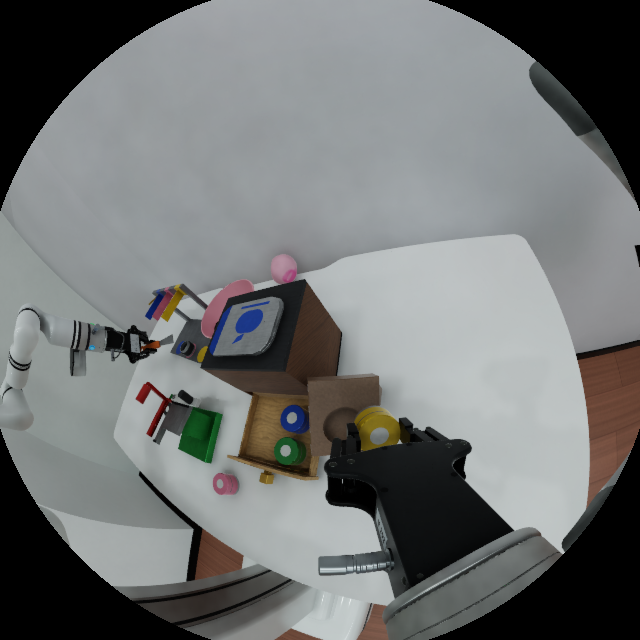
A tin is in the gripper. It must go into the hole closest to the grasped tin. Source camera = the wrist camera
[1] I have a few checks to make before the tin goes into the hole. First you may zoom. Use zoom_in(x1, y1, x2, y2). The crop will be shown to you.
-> zoom_in(310, 350, 440, 480)
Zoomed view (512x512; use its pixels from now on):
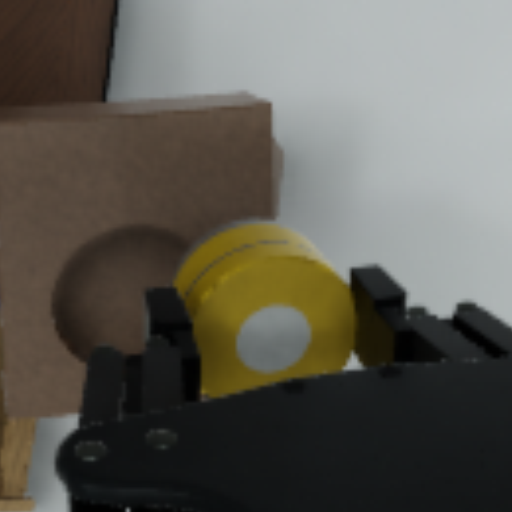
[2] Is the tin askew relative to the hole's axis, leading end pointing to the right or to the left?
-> right
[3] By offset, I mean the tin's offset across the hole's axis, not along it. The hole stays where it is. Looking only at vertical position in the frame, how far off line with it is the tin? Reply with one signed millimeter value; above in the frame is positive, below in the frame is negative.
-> +12.4 mm
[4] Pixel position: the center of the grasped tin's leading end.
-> (247, 292)
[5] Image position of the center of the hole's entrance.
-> (133, 302)
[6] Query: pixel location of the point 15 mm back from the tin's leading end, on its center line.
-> (261, 317)
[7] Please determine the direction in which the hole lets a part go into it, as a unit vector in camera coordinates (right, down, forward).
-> [-0.08, 0.10, 0.99]
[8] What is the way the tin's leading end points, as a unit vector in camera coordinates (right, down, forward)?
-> [0.01, 0.05, 1.00]
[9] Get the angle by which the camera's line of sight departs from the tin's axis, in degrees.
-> 26
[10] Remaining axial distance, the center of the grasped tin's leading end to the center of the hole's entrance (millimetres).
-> Hard to tell from this far: about 24 to 50 mm. A closer look would settle it.
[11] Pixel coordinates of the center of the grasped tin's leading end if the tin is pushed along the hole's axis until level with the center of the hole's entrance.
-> (212, 254)
